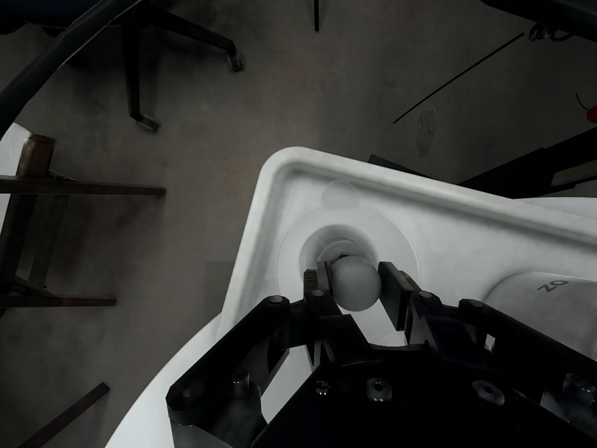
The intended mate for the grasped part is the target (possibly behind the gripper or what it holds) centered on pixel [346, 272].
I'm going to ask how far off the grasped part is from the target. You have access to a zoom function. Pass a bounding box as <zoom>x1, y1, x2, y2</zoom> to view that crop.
<zoom>310, 230, 410, 330</zoom>
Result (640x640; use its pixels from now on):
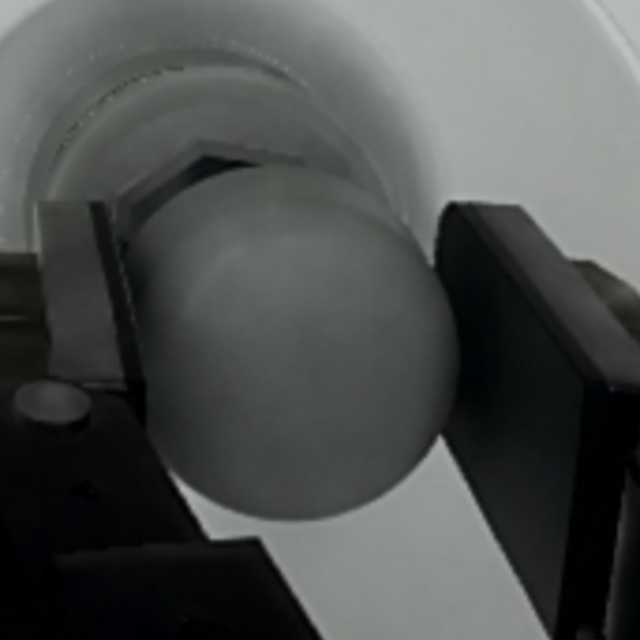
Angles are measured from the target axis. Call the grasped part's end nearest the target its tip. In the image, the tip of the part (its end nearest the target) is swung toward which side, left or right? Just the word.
left
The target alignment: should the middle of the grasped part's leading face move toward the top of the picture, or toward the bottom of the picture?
up
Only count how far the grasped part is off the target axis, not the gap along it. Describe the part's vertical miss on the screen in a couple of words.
Too far down
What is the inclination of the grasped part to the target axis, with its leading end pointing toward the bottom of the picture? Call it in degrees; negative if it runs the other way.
-8
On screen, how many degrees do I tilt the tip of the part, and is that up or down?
8°, down
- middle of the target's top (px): x=231, y=270
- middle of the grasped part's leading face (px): x=273, y=332
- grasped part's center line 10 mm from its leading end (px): x=295, y=365
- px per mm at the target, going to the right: 10.7
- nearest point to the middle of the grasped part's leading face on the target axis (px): x=235, y=275
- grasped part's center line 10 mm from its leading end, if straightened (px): x=284, y=349
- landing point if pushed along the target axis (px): x=267, y=325
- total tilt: 10 degrees
